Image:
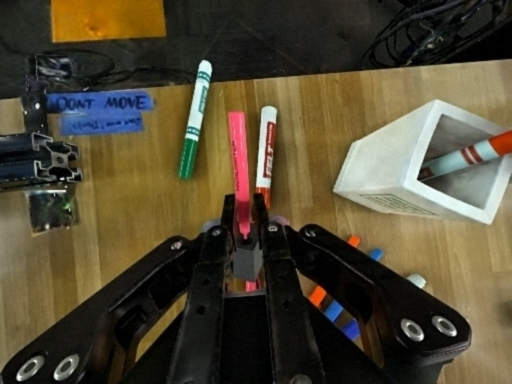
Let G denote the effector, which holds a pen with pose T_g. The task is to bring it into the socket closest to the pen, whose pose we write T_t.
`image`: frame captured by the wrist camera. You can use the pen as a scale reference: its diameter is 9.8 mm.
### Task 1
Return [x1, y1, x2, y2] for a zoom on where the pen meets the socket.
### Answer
[200, 180, 300, 280]
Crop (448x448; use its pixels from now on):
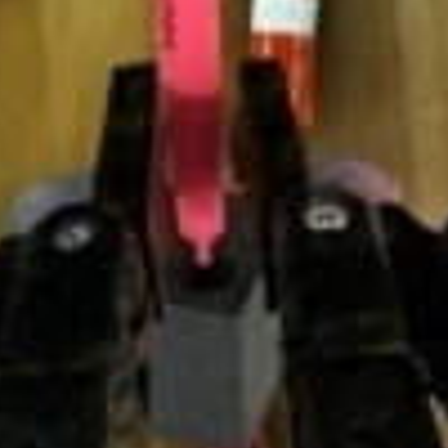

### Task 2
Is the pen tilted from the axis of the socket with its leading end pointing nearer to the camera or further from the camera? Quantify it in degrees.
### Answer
Further, 8.9°
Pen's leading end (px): (204, 263)
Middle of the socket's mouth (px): (203, 271)
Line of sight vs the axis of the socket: 53.5°
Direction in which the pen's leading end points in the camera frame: [0.02, 0.87, 0.49]
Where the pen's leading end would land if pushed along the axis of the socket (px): (204, 271)
